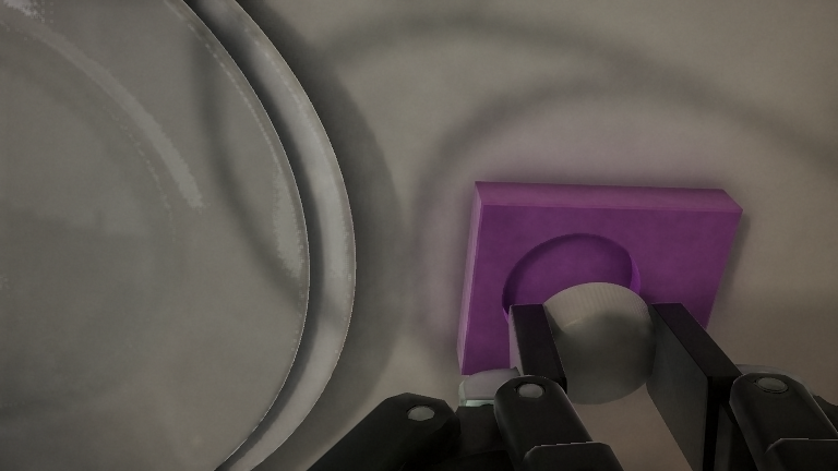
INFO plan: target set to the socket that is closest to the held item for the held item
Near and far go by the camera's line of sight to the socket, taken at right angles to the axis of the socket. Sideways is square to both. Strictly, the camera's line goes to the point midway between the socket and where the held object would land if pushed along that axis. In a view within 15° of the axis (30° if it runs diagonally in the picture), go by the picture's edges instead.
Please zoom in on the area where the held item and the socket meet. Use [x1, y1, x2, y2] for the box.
[430, 191, 710, 471]
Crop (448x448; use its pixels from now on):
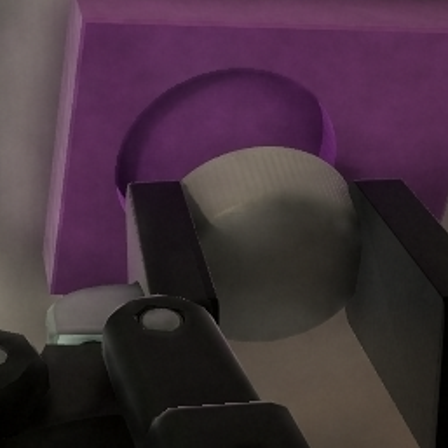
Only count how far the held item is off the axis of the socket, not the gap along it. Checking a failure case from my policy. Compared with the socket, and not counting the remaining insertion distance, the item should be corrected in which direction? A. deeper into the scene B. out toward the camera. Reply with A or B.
B
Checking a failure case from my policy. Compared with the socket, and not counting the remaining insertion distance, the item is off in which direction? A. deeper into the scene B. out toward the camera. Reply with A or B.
A
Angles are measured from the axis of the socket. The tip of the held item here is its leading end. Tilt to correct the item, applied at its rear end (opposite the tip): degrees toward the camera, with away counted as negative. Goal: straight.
3°
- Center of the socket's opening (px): (225, 165)
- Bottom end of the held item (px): (253, 226)
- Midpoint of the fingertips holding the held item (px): (259, 245)
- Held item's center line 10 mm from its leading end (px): (270, 273)
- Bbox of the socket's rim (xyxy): [115, 68, 335, 255]
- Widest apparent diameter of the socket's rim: 225 px
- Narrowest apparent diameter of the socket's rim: 180 px
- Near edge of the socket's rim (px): (187, 79)
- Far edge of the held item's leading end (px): (283, 293)
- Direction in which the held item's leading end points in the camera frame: [-0.04, -0.53, 0.84]
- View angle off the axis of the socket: 37°
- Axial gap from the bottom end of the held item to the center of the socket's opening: 13.2 mm
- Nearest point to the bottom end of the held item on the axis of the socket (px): (248, 216)
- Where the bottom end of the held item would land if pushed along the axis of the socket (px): (230, 175)
